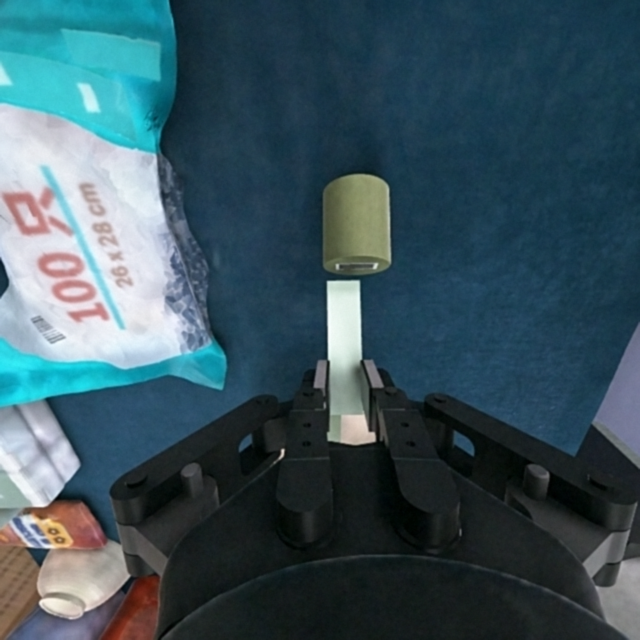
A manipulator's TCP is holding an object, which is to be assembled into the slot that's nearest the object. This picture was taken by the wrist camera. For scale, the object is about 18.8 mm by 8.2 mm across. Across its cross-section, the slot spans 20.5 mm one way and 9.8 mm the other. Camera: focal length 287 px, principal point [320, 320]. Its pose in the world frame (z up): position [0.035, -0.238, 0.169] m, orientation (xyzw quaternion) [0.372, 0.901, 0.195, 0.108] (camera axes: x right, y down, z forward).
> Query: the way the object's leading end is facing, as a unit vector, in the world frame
[-0.58, -0.62, -0.53]
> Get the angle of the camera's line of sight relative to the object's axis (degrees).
76 degrees
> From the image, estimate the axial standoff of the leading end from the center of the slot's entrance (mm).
9 mm
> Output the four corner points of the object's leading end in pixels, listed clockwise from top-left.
[327, 281], [359, 280], [358, 283], [327, 284]
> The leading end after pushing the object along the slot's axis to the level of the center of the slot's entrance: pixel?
[342, 268]
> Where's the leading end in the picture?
[343, 282]
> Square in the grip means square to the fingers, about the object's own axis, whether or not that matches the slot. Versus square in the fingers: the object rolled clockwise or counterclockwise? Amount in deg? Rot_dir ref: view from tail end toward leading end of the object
clockwise, 1 degree
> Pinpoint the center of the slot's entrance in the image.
[356, 266]
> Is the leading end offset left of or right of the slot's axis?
left
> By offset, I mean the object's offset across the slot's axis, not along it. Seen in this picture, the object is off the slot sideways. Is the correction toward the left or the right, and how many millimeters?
Toward the right, 8 mm
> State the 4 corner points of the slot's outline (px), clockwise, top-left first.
[339, 264], [374, 263], [373, 268], [339, 269]
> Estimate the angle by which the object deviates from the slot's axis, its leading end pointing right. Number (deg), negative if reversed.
-1
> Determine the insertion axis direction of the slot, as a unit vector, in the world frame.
[-0.59, -0.61, -0.52]
